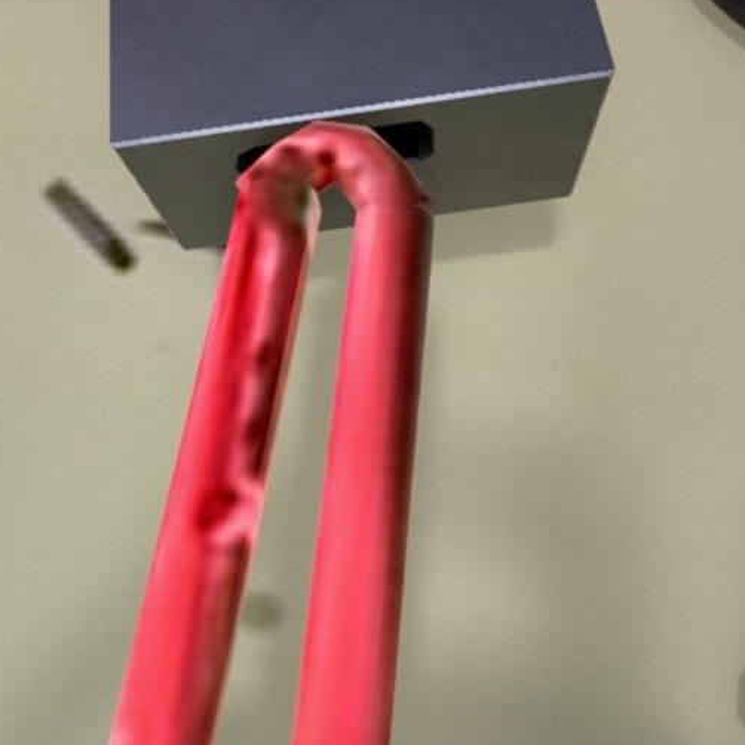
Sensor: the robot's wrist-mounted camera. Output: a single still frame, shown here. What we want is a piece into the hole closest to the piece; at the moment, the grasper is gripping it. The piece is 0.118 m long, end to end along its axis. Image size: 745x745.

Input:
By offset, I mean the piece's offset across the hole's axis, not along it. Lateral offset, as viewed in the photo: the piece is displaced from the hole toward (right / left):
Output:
Right
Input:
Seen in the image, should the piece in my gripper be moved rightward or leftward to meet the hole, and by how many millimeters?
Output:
Leftward, 1.5 mm
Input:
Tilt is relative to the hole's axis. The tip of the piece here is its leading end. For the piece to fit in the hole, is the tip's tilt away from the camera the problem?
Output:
No
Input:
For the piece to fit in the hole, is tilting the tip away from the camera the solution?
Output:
Yes
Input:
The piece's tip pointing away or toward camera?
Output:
toward
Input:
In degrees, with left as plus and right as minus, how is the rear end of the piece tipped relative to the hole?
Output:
+15°
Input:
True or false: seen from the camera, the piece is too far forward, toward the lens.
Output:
True
